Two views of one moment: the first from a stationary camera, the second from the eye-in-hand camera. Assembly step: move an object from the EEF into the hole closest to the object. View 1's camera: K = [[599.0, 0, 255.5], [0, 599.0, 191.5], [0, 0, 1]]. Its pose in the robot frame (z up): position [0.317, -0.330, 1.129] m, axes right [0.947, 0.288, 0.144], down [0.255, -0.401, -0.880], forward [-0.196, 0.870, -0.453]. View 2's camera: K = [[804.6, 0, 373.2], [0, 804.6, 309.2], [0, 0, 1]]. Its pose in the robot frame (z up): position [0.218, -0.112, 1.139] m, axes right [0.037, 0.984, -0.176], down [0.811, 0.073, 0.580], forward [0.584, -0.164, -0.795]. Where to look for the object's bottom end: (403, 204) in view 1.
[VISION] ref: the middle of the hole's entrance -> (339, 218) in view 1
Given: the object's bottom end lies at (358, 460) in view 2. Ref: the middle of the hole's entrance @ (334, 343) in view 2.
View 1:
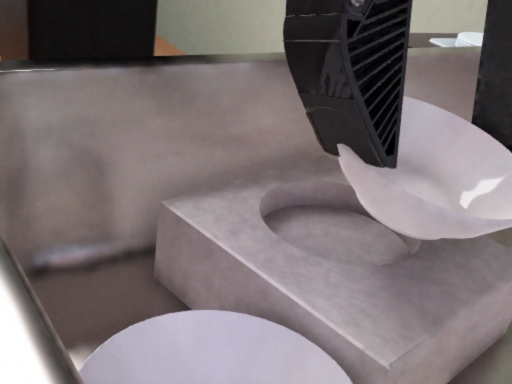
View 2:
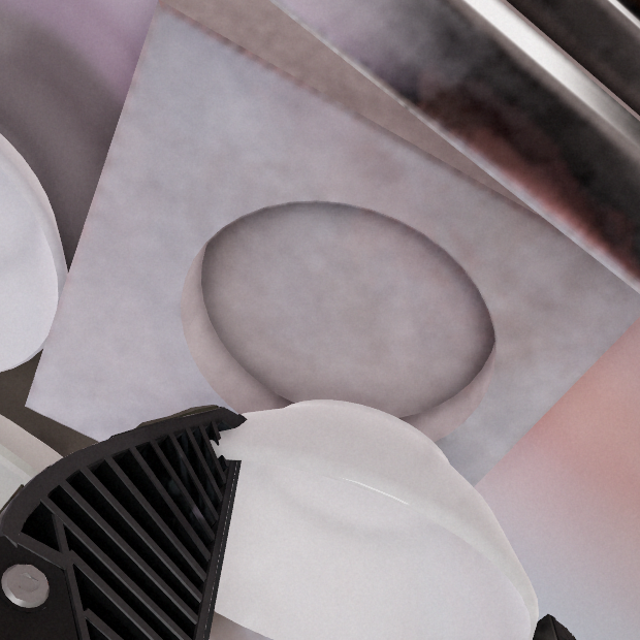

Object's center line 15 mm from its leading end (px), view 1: (422, 170)
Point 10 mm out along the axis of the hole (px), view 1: (345, 193)
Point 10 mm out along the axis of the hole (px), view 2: (321, 379)
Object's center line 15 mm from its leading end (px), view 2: (334, 533)
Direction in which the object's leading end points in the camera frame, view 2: [0.26, -0.71, 0.65]
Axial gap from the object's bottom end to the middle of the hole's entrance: 9.0 mm
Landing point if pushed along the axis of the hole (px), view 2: (367, 426)
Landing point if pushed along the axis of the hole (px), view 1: (397, 226)

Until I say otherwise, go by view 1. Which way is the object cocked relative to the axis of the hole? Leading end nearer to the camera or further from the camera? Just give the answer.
Further

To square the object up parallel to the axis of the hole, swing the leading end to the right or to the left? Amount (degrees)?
Right, 10.7°

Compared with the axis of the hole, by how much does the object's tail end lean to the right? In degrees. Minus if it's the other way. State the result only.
10.7

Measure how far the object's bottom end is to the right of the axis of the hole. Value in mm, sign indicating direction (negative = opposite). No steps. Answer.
19.9

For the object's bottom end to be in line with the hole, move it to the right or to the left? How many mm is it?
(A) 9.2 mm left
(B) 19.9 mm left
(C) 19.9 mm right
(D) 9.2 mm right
B

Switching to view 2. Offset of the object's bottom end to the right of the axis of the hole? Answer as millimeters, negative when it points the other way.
10.3

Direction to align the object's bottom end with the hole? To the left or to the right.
Left

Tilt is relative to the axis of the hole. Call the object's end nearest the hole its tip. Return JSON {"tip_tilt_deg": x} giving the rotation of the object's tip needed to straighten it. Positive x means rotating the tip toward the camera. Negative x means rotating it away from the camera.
{"tip_tilt_deg": -11.9}
